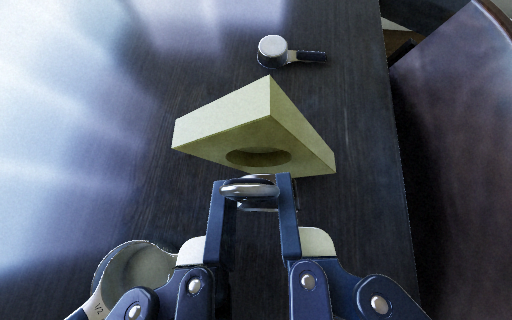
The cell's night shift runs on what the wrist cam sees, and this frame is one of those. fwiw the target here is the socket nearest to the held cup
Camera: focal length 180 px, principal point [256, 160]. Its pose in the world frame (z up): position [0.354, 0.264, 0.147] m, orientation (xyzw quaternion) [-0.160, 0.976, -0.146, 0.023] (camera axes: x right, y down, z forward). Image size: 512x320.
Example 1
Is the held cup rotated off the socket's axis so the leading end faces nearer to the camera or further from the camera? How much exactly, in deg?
1 degree further

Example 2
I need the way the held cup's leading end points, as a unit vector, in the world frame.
[0.30, -0.95, -0.02]

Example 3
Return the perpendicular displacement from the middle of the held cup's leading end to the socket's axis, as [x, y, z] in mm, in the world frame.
[5.5, 1.8, 3.1]

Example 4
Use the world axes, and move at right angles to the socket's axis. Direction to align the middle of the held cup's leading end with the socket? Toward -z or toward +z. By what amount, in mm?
Can't tell exactly from this view: somewhere between 7 mm -z and 6 mm +z. I'd look again from closer, or from another side.

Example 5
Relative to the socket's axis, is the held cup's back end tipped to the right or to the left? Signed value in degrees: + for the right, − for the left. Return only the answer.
0

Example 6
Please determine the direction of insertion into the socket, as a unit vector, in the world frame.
[0.31, -0.95, 0.00]

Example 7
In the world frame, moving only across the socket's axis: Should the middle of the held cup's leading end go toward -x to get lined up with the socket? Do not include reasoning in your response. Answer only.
no

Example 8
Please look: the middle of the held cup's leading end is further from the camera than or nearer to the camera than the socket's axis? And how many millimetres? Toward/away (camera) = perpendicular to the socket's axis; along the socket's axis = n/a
Can't tell exactly from this view: somewhere between 2 mm further and 15 mm further. I'd look again from closer, or from another side.
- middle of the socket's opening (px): [258, 158]
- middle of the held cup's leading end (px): [264, 180]
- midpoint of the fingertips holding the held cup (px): [254, 187]
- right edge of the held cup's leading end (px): [295, 180]
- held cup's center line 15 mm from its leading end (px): [264, 196]
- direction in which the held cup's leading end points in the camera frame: [0.02, -0.95, 0.31]
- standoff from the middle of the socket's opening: 20 mm
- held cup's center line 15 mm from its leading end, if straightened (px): [264, 196]
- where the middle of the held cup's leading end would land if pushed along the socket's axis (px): [264, 159]
